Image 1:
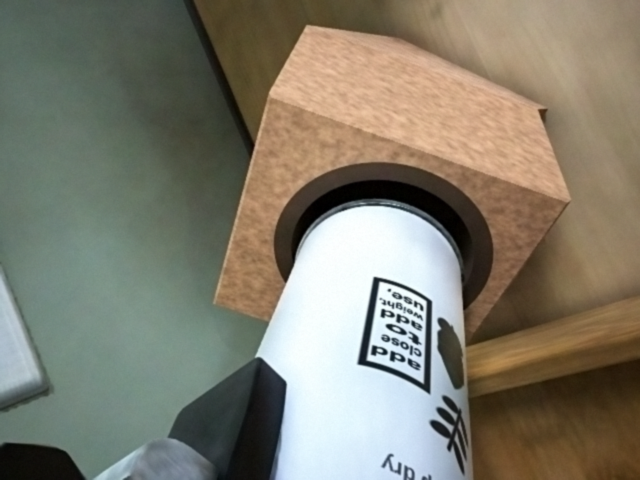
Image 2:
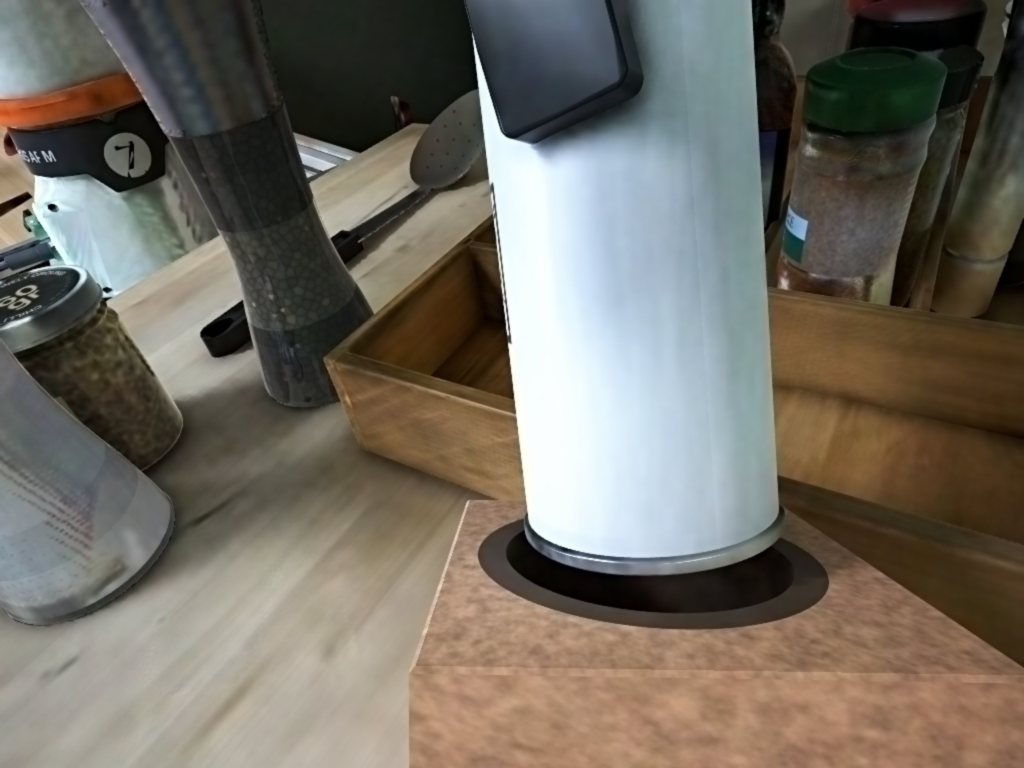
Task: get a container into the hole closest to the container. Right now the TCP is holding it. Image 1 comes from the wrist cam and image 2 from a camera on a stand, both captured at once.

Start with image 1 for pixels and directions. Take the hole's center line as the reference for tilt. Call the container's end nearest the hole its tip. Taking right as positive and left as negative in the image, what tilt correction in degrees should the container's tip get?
-2°

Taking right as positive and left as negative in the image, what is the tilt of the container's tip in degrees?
2°

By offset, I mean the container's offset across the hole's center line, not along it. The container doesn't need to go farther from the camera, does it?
No, it doesn't.

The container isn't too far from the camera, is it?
Yes, it is.

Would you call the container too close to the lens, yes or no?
No

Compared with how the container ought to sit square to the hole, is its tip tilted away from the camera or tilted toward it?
Away from the camera

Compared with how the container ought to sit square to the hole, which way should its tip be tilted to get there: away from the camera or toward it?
Toward it
